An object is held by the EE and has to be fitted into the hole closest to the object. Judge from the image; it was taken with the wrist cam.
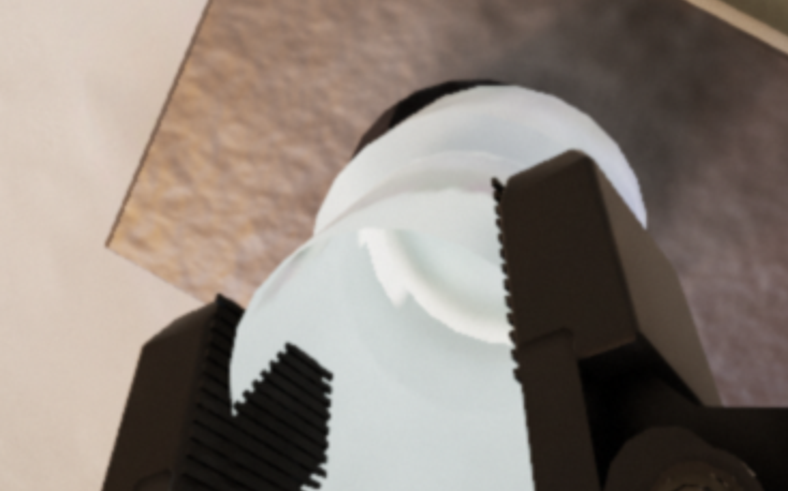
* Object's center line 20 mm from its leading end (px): (467, 285)
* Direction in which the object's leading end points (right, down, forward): [0.25, -0.17, 0.95]
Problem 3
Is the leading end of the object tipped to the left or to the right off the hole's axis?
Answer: Right
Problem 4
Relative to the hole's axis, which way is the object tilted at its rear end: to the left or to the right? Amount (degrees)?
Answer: 5 degrees left
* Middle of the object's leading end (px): (502, 224)
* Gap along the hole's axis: 5 mm
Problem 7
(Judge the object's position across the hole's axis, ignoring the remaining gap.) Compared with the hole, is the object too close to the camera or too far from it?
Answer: Too close
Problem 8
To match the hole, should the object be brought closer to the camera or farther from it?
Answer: Farther
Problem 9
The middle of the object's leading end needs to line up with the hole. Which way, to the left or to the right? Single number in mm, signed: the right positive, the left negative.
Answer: -4
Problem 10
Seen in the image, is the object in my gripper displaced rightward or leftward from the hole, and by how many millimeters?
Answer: Rightward, 4 mm
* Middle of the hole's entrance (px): (474, 219)
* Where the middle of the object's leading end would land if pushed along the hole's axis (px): (506, 211)
